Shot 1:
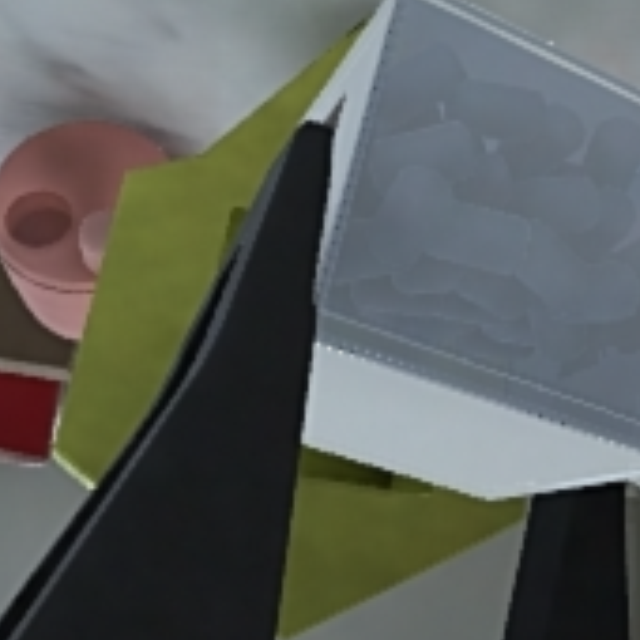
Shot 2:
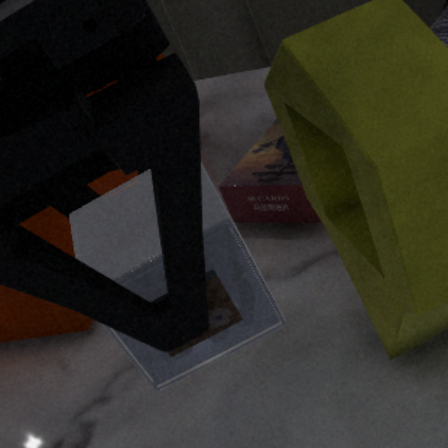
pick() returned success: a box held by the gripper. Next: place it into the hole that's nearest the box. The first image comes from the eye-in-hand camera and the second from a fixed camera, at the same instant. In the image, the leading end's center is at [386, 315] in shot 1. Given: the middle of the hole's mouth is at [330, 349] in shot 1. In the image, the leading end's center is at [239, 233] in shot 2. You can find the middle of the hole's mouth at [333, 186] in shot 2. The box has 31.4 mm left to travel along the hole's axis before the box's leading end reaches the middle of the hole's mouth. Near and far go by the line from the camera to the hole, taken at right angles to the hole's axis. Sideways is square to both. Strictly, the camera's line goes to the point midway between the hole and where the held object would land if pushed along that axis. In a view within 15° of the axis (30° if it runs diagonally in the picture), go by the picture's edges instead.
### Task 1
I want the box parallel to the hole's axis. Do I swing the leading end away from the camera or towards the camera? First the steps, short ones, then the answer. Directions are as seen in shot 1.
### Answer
If it were straight, the box would be seen about 22° from end-on
It's seen about 27° from end-on
Its rear end leans 27 - 22 = 5° away from the camera, so its leading end points towards the camera
=> Away

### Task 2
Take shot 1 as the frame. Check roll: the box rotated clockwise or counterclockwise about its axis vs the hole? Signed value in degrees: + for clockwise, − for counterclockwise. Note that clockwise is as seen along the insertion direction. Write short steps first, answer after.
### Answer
Across its leading end, its midline runs from [247, 265] to [512, 360]
Matched to the hole, that would run from [243, 281] to [513, 345]
So it's rolled about 6° clockwise
=> 6

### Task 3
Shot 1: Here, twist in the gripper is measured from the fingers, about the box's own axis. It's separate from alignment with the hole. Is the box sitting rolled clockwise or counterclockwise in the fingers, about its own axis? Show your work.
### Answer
Across its leading end, its midline runs from [247, 265] to [512, 360]
Square in the fingers, that would run from [244, 276] to [513, 351]
So it's rolled about 4° clockwise
=> Clockwise

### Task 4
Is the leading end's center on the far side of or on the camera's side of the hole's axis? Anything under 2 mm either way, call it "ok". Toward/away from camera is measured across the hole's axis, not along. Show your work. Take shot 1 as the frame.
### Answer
Shot 1: leading end at [386, 315], hole at [330, 349]
Shot 2: leading end at [239, 233], hole at [333, 186]
Let g be the gap along the axis, d the offset away from shot 1's camera, and s the offset downward in shot 1
s ≈ 0.0 mm
In shot 1 it looks 9.5 mm out along the axis: 0.31 g + 0.95 d = 9.5
In shot 2 it looks 30.6 mm out along the axis: 0.97 g + 0.22 d + 0.04 s = 30.6
Solving: g = 31.6 mm, d = -0.3 mm
=> ok
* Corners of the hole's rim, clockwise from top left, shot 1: [231, 205], [458, 260], [431, 496], [177, 457]
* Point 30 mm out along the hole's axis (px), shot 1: [384, 316]
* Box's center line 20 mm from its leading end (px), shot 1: [447, 276]
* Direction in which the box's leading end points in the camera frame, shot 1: [-0.41, 0.34, 0.85]
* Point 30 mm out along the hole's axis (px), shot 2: [243, 231]
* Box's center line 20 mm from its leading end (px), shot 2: [179, 265]
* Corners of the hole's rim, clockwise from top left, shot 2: [283, 101], [343, 146], [385, 279], [325, 216]
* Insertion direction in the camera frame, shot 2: [0.90, -0.44, 0.02]
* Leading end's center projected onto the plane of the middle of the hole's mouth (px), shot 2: [333, 186]
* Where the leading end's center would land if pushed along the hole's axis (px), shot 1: [329, 350]

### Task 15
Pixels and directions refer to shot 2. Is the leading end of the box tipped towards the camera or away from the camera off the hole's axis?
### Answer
Towards

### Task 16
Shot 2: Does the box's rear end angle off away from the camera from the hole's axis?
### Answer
Yes
